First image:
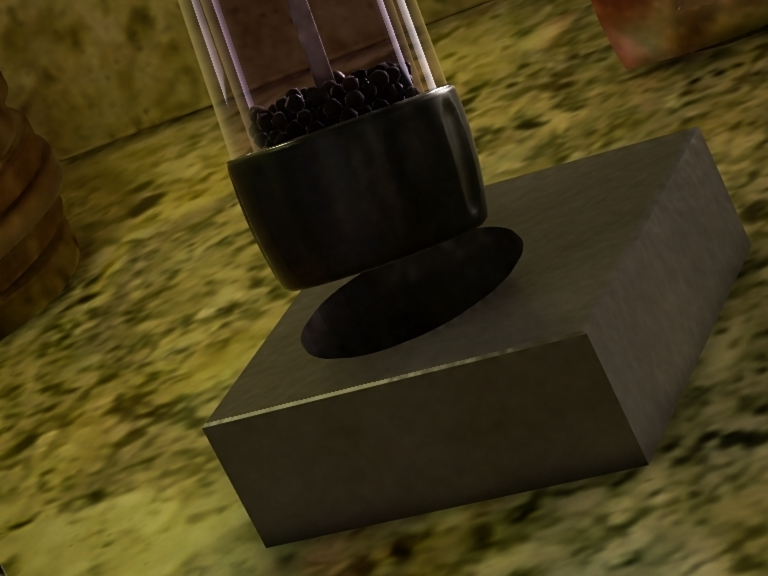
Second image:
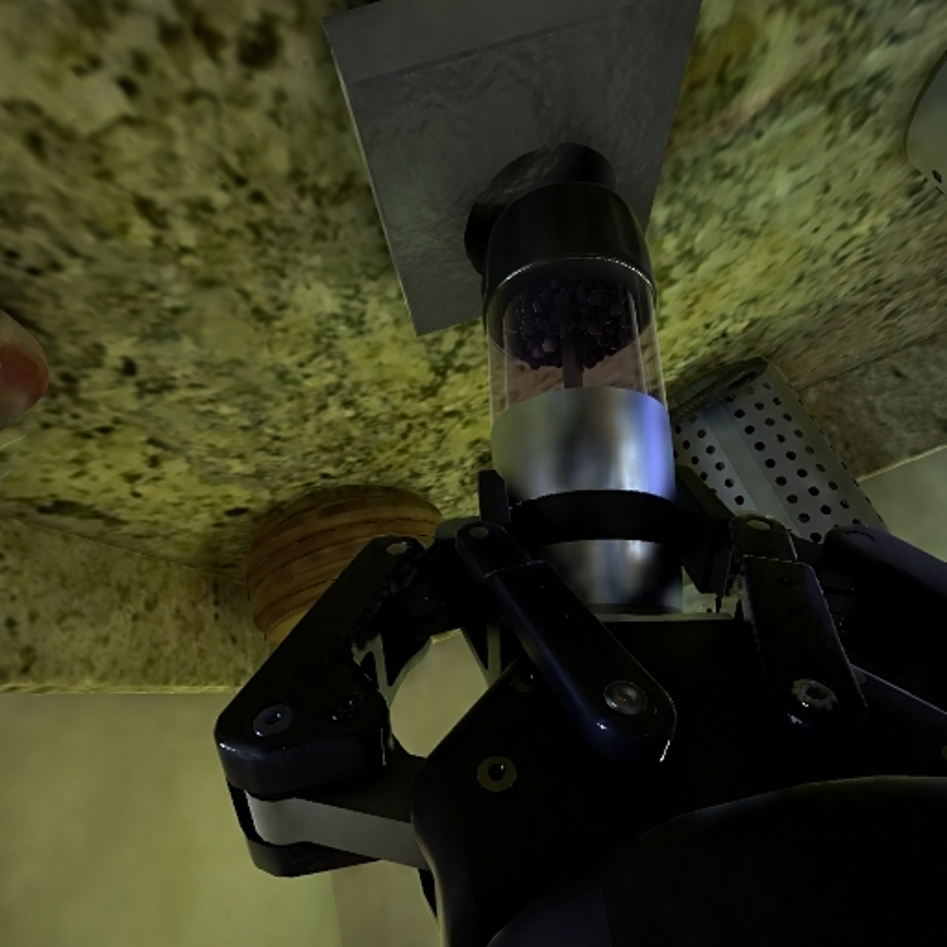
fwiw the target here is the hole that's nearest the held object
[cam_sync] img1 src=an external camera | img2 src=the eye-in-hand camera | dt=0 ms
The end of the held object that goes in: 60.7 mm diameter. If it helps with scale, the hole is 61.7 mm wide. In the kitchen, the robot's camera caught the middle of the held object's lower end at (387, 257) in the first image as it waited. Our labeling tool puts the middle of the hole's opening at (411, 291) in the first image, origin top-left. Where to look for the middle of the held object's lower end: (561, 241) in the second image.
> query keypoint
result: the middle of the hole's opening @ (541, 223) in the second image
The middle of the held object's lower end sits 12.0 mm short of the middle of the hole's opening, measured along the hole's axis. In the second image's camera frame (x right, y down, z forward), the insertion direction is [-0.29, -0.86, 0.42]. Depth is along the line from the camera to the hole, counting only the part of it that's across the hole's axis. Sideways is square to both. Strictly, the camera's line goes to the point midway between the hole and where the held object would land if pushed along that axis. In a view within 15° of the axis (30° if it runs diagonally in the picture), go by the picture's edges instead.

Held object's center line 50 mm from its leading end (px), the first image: (320, 68)
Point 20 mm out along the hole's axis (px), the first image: (377, 224)
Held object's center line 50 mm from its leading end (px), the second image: (570, 353)
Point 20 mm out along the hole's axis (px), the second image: (559, 259)
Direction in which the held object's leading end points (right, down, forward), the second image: [0.00, -0.92, 0.38]
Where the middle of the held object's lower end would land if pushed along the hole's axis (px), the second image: (549, 220)
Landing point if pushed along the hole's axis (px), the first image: (407, 298)
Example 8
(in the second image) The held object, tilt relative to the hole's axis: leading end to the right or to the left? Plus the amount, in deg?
Right, 17 degrees
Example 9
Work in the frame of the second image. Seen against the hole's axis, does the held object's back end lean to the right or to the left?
Left
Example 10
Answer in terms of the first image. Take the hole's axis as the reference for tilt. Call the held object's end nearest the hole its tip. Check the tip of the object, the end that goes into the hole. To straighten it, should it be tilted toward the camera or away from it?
Away from it
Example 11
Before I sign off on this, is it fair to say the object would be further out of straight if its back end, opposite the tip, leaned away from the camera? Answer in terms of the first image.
Yes
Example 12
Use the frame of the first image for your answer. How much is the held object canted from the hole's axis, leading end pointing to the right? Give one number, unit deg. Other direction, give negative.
-7
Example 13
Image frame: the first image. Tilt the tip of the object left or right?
Right
